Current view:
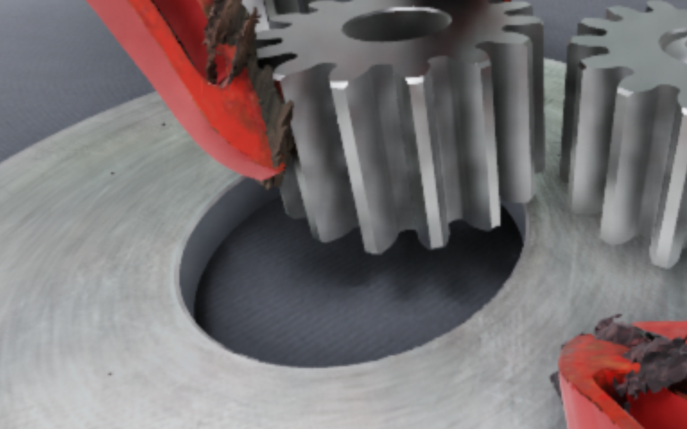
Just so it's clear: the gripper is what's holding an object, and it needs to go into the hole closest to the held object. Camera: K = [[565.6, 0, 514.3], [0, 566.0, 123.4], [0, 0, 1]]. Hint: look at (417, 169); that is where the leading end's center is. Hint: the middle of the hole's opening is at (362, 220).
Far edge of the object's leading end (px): (405, 113)
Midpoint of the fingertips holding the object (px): (390, 106)
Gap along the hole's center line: 2.8 mm
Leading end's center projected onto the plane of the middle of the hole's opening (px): (419, 183)
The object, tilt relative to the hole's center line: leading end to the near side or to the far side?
Near side
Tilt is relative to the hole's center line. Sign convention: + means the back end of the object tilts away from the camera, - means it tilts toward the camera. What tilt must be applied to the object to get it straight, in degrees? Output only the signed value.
-3
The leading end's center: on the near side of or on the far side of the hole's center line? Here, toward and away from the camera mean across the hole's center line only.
Far side
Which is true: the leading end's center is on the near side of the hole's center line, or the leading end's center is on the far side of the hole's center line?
Far side
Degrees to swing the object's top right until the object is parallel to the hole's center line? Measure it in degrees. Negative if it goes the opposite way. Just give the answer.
+2
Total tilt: 4 degrees
